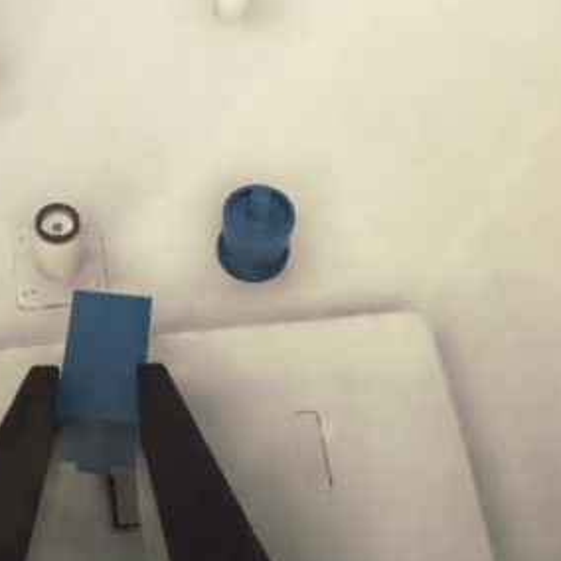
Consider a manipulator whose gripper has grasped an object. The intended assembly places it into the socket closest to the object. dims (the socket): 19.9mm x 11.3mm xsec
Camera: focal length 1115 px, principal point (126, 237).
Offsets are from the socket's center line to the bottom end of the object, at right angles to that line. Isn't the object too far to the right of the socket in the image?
No
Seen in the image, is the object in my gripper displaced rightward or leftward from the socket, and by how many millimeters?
Leftward, 6.7 mm
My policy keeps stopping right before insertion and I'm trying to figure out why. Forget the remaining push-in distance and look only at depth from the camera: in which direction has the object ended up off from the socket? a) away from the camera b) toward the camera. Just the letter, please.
a
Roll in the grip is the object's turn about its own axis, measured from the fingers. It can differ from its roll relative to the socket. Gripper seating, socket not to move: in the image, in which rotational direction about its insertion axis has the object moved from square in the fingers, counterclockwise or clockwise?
Clockwise
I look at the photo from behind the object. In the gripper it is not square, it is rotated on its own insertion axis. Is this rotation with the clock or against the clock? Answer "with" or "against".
with
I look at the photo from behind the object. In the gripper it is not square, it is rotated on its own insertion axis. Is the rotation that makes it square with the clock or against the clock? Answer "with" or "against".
against
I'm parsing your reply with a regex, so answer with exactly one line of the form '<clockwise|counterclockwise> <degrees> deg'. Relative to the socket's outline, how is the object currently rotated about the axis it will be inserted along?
clockwise 12 deg
